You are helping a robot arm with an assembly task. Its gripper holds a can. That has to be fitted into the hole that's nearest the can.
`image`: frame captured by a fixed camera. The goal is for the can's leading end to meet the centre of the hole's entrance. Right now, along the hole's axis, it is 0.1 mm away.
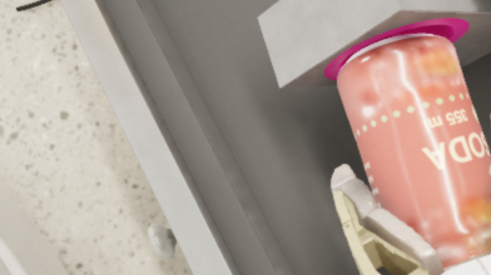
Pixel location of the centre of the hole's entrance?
[396, 50]

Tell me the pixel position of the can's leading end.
[390, 50]

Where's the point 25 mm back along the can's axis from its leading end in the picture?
[404, 92]

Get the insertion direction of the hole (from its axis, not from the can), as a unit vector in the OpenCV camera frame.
[-0.30, -0.93, 0.22]

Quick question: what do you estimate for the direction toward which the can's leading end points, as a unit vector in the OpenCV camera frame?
[-0.30, -0.93, 0.22]

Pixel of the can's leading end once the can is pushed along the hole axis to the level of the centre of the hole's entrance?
[390, 50]

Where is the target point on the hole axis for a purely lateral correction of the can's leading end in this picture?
[396, 50]

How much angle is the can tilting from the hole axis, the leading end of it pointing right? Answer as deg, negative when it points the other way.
0

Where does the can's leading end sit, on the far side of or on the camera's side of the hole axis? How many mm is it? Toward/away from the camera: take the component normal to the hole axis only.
Unclear from this view: probably between 15.0 mm to the camera's side and 4.0 mm to the camera's side. I'd look again from closer, or from another side.

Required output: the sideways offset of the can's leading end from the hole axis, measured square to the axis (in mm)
6.8
